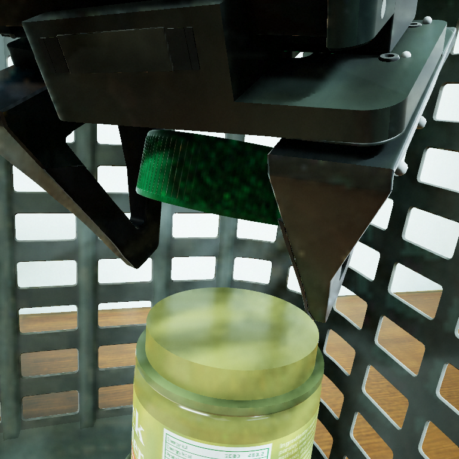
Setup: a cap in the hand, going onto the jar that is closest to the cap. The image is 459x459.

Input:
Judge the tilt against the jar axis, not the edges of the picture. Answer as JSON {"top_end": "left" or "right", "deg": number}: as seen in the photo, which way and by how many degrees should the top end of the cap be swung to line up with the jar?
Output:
{"top_end": "left", "deg": 6}
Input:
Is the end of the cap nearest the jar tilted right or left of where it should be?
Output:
left
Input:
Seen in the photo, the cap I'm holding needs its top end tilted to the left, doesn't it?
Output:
Yes
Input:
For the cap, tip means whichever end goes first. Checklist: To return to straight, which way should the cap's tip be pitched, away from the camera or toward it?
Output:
The tip should be pitched 9° away from the camera.
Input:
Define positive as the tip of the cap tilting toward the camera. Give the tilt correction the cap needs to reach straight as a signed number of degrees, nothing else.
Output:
-9
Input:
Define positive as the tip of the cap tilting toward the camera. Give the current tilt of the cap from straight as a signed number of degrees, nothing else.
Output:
9
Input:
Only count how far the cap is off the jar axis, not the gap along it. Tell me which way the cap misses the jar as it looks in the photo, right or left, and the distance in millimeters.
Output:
Left, 1.8 millimeters
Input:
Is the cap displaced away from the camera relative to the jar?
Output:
Yes
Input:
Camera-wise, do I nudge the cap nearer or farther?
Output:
nearer
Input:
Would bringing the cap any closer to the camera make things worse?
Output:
No
